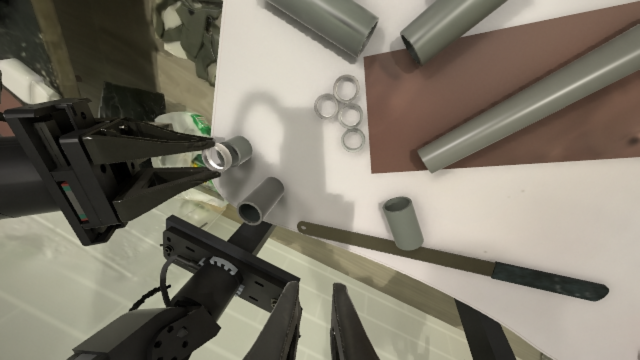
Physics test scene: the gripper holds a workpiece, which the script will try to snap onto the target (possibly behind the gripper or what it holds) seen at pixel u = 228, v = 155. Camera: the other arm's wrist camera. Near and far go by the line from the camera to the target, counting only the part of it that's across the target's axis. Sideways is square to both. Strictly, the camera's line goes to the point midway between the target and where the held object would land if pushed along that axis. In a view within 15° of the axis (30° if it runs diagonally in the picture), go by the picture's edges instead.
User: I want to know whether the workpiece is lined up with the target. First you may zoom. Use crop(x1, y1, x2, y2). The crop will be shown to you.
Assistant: crop(170, 90, 270, 190)
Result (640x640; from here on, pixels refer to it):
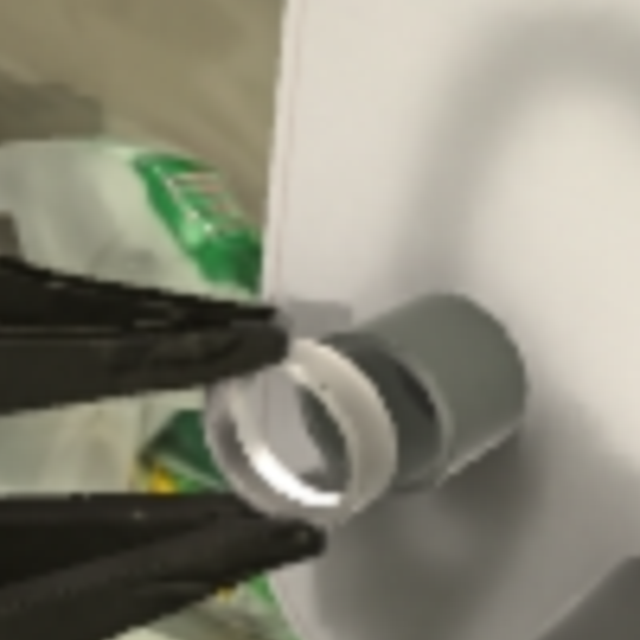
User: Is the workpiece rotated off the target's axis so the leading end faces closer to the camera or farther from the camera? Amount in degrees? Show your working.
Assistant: If it were straight, the workpiece would be seen about 44° from end-on
It's seen about 45° from end-on
Its back end leans 45 - 44 = 1° farther from the camera, so its leading end points closer to the camera
Final answer: closer, 1°
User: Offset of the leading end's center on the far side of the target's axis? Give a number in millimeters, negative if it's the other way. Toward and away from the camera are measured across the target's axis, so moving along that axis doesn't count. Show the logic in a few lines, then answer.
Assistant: Leading end at x=318, y=425, target at x=373, y=416
Gap along the axis ≈ 6.2 mm
Pushed straight on, it lands at x=344, y=410
Its miss has a component of 20.8 px farther from the camera
Scale that way ≈ 5.18 px/mm
Offset = 20.8 / 5.18 = 4.0 mm
Final answer: 4.0
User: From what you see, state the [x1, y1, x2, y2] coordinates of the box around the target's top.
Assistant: [295, 330, 453, 497]
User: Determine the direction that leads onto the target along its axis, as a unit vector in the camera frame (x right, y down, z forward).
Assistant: [0.25, -0.44, 0.86]
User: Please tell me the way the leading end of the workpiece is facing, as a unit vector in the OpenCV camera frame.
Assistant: [0.27, -0.43, 0.86]
